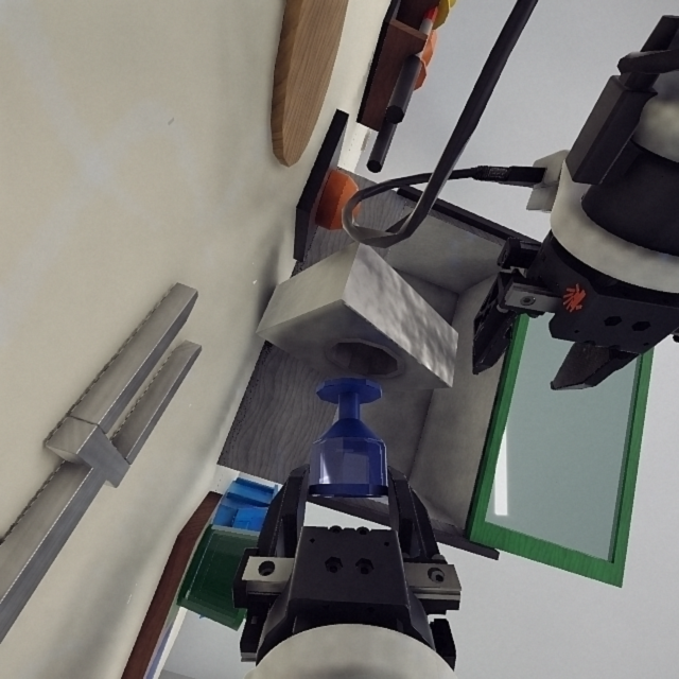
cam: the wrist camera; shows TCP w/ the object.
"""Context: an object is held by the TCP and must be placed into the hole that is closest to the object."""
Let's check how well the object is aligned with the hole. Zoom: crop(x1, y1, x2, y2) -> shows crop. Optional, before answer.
crop(220, 280, 490, 550)
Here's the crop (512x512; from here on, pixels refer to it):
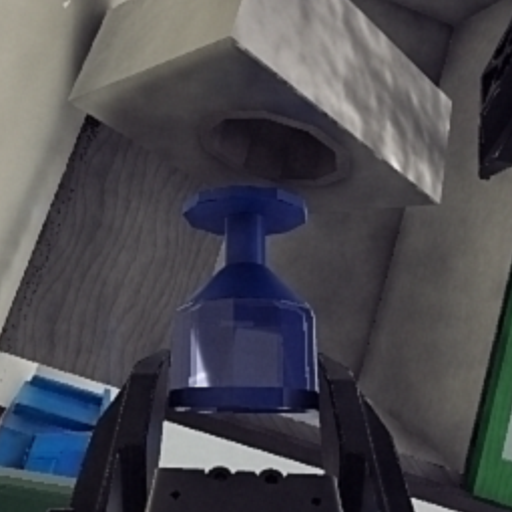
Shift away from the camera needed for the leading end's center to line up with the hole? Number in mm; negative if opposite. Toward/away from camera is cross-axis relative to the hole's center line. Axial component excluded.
-18.4
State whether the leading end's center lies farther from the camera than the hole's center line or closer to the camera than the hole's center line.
Farther
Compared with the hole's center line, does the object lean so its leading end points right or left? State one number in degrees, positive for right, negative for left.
-14
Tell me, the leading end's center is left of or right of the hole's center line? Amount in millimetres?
3.9 mm left
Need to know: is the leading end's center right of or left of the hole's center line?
Left
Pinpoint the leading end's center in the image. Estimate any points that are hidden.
[245, 207]
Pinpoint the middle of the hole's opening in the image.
[272, 151]
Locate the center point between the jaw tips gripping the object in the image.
[243, 358]
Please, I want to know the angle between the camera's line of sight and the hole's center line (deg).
66
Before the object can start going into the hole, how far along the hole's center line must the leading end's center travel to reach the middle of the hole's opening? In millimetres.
15.5 mm
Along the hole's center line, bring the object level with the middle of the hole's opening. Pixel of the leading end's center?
[256, 168]
